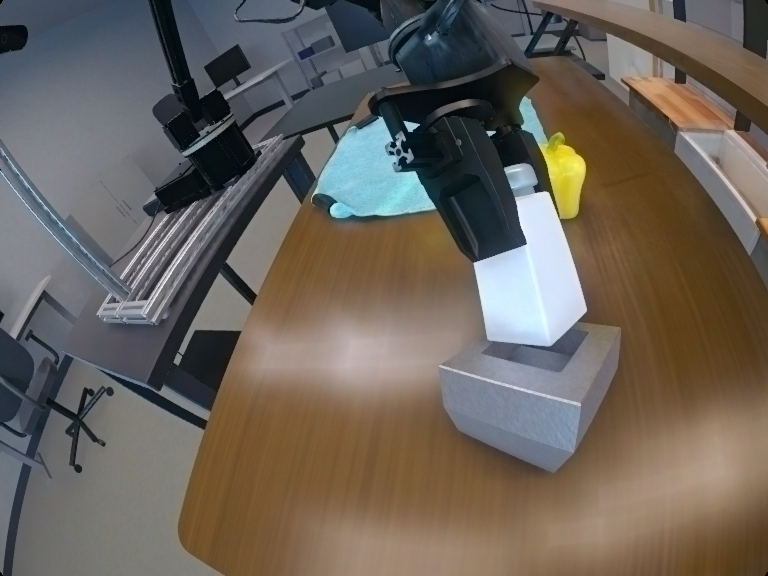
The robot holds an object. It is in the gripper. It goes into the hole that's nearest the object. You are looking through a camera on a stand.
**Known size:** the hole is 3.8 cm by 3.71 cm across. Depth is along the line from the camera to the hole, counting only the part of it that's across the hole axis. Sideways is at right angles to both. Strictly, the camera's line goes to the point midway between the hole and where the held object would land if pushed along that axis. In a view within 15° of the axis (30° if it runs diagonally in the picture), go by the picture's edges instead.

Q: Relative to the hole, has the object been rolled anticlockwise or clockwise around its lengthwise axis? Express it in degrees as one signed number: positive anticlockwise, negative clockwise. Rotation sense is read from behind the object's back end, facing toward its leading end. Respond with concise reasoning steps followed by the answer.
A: Across its leading end, its midline runs from (509, 325) to (572, 327)
Matched to the hole, that would run from (506, 327) to (574, 325)
So it's rolled about 8° clockwise
So: -8

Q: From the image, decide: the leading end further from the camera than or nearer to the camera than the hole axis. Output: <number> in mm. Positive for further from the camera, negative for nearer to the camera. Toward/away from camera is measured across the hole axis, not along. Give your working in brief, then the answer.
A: Leading end at (538, 326), hole at (537, 342)
Gap along the axis ≈ 4.6 mm
Pushed straight in, it lands at (538, 336)
Its miss has a component of 6.6 px further from the camera
Scale that way ≈ 1.01 px/mm
Offset = 6.6 / 1.01 = 6.5 mm
So: +6.5

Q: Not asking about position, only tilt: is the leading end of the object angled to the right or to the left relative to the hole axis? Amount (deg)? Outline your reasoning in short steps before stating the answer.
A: Leading end at (538, 326)
30 mm back along its center line: (522, 261)
If it were straight, that would be at (534, 259)
The difference has a component of 12.3 px to the left
At about 2.33 px/mm, that's 12.3 / 2.33 = 5.3 mm
Its back end leans asin(5.3 / 30) = 10° that way, so its leading end points to the right
So: right, 10 degrees

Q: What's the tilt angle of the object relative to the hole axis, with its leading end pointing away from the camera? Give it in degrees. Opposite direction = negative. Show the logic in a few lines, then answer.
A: If it were straight, the object would be seen about 66° from end-on
It's seen about 69° from end-on
Its back end leans 69 - 66 = 3° further from the camera, so its leading end points nearer to the camera
So: -3

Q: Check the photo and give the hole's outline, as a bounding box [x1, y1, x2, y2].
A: [478, 321, 590, 372]

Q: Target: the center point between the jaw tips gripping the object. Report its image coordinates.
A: (523, 247)

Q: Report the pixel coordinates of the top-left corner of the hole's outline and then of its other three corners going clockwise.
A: (478, 354), (520, 321), (590, 330), (560, 372)

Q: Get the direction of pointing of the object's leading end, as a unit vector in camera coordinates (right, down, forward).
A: [0.32, 0.94, 0.11]

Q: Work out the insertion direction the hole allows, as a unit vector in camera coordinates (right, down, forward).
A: [0.19, 0.95, 0.24]

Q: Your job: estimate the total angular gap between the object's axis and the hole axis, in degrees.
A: 11 degrees
